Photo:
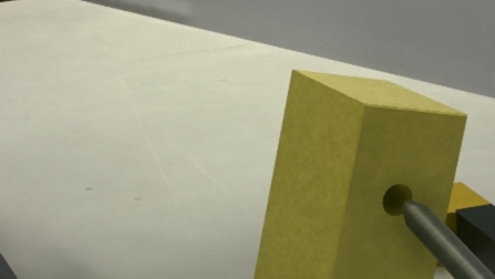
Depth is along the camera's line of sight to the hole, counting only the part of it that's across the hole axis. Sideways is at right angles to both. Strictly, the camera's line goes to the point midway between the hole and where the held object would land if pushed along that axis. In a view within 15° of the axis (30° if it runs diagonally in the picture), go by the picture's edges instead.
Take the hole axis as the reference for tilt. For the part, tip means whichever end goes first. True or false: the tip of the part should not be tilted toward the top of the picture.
True
